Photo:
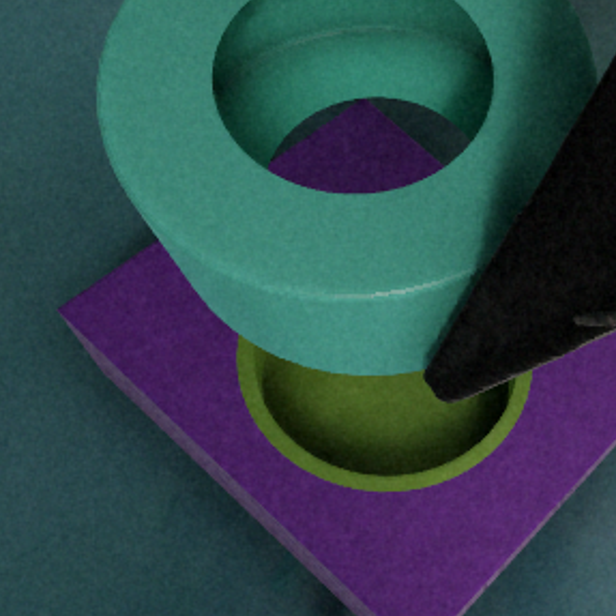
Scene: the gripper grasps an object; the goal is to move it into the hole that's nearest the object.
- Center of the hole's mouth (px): (390, 351)
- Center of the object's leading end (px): (377, 190)
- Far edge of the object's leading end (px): (379, 28)
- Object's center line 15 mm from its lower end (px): (361, 102)
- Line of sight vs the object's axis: 32°
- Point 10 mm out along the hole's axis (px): (390, 325)
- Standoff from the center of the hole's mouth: 56.3 mm
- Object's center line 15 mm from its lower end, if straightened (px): (377, 94)
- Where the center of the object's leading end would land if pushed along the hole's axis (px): (378, 388)
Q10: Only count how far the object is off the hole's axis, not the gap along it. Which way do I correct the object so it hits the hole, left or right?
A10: right
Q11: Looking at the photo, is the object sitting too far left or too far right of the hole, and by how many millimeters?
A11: Too far left, 1.9 mm
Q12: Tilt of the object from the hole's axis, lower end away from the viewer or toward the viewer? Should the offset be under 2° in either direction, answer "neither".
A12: Away
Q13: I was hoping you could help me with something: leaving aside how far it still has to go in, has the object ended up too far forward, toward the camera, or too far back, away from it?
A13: forward
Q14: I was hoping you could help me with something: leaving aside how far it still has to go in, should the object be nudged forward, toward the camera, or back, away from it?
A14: back
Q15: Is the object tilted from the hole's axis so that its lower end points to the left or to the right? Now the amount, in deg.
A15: Right, 6°
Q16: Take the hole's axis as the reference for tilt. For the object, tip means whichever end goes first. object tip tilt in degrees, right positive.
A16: 6
